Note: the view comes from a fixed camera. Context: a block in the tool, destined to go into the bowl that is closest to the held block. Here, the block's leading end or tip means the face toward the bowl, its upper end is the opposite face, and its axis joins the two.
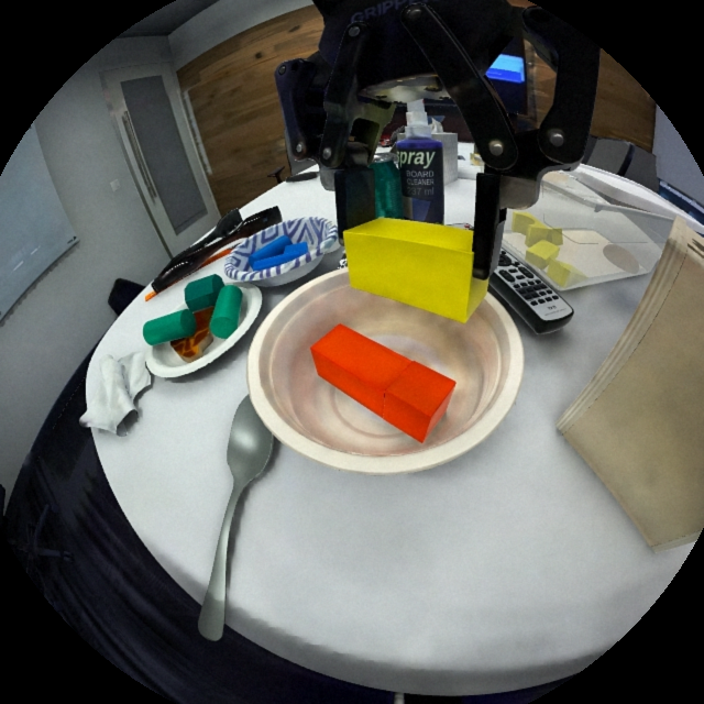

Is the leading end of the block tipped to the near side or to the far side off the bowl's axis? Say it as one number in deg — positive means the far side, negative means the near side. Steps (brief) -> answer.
If it were straight, the block would be seen about 55° from end-on
It's seen about 62° from end-on
Its upper end leans 62 - 55 = 7° to the far side, so its leading end points to the near side
Final answer: -7
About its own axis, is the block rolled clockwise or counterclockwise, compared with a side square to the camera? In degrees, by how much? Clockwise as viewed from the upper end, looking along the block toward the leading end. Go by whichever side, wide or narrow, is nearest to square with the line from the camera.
29° clockwise
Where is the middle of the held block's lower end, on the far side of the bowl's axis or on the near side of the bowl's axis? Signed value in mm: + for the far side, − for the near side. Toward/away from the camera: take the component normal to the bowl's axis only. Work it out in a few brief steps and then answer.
Leading end at [417, 289], bowl at [381, 330]
Gap along the axis ≈ 26.9 mm
Pushed straight in, it lands at [416, 331]
Its miss has a component of 1.0 px to the near side
Scale that way ≈ 1.29 px/mm
Offset = 1.0 / 1.29 = 0.8 mm
Final answer: -0.8
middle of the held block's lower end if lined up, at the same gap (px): [377, 290]
